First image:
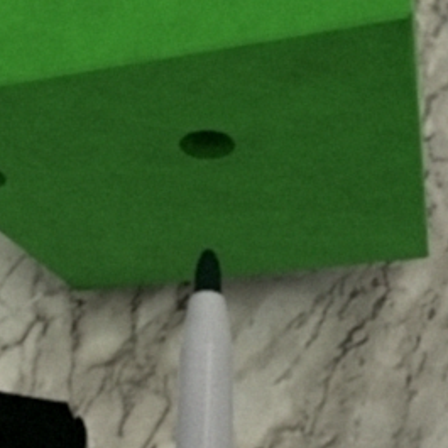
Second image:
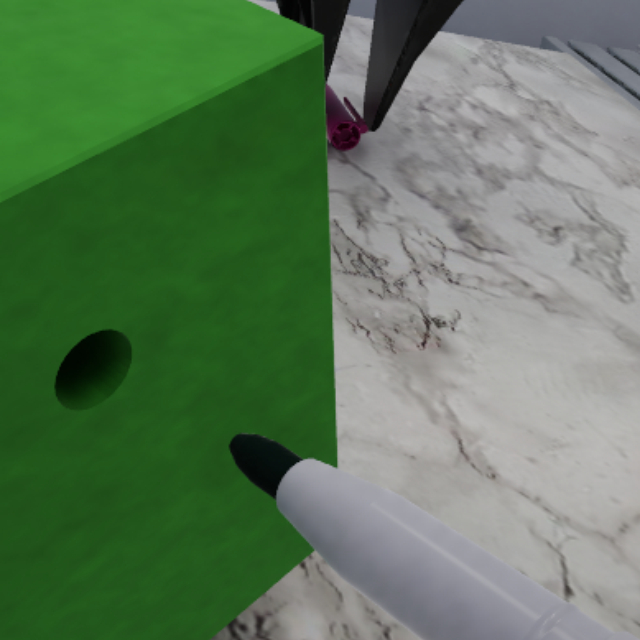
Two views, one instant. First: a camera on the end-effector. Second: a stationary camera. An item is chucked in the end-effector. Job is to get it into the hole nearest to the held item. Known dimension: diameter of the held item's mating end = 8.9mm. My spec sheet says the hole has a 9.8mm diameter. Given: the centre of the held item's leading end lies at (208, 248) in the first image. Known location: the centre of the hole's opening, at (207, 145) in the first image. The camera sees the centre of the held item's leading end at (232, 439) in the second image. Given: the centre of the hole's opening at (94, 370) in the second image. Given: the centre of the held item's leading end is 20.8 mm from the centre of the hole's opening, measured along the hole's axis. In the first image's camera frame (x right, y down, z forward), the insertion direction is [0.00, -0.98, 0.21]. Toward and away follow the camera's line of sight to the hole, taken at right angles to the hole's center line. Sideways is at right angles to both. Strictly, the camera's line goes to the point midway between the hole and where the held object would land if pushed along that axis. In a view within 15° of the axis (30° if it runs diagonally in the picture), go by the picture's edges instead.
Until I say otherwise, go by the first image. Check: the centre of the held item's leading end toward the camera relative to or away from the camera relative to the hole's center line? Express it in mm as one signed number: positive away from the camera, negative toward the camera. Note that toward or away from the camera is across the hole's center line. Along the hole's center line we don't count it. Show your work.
The first image: leading end at (208, 248), hole at (207, 145)
The second image: leading end at (232, 439), hole at (94, 370)
Let g be the gap along the axis, d the offset away from the first image's camera, and s the offset to the right in the first image
s ≈ 0.4 mm
In the first image it looks 16.1 mm out along the axis: 0.87 g + 0.5 d = 16.1
In the second image it looks -3.0 mm across the axis (down is positive): 0.68 d - 0.73 s = -3.0
Solving: g = 20.8 mm, d = -4.0 mm
So: -4.0

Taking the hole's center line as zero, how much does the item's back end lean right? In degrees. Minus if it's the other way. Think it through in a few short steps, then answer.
Leading end at (208, 248)
20 mm back along its center line: (206, 364)
If it were straight, that would be at (207, 366)
The difference has a component of 1.8 px left
At about 6.34 px/mm, that's 1.8 / 6.34 = 0.3 mm
Its back end leans asin(0.3 / 20) = 1° that way, so its leading end points right
So: -1

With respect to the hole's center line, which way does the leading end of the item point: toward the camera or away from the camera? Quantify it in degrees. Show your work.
Leading end at (208, 248)
20 mm back along its center line: (206, 364)
If it were straight, that would be at (207, 366)
The difference has a component of 2.1 px toward the camera
At about 1.64 px/mm, that's 2.1 / 1.64 = 1.3 mm
Its back end leans asin(1.3 / 20) = 4° that way, so its leading end points away from the camera
So: Away, 4°
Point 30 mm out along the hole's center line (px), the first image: (206, 309)
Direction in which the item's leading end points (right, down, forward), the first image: [0.01, -0.96, 0.27]
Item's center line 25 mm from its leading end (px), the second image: (434, 580)
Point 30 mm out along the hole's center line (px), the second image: (290, 526)
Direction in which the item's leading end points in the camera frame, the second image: [-0.73, -0.39, 0.55]
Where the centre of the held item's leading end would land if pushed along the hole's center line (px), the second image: (100, 337)
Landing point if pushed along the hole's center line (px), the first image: (209, 132)
